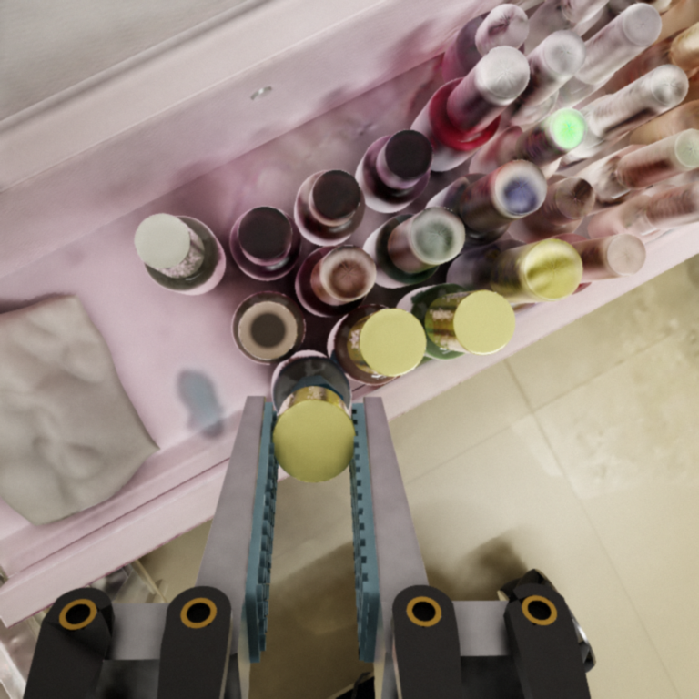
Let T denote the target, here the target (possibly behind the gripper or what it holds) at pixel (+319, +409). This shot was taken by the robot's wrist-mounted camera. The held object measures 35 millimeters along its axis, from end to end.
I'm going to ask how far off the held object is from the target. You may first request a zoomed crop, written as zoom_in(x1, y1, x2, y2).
zoom_in(250, 380, 380, 510)
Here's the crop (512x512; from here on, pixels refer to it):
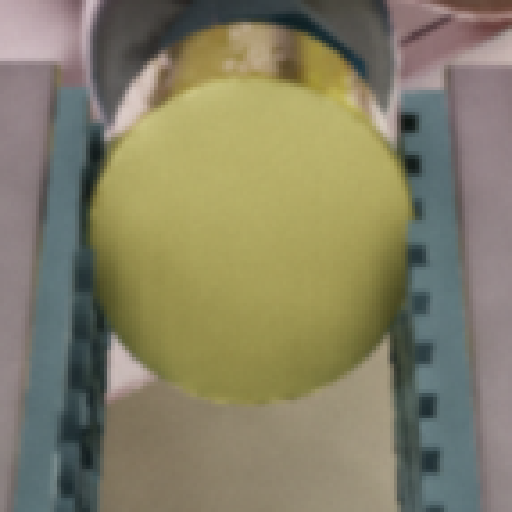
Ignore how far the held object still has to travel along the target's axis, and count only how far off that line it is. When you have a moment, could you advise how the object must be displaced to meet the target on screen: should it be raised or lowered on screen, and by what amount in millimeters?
Raised, 2 mm
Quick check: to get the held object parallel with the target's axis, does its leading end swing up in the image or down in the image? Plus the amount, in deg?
up, 1°
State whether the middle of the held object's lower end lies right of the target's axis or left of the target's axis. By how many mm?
left, 2 mm
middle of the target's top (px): [272, 115]
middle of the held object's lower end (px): [249, 163]
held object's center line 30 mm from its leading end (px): [251, 228]
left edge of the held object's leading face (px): [107, 164]
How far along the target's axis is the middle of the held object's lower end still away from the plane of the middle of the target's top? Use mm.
Can't tell exactly when looking along the axis: probably 0 to 11 mm. A side view would help.
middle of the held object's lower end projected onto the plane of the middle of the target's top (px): [242, 147]
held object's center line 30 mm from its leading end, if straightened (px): [277, 234]
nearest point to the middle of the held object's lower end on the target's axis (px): [279, 130]
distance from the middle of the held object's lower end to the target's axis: 3 mm
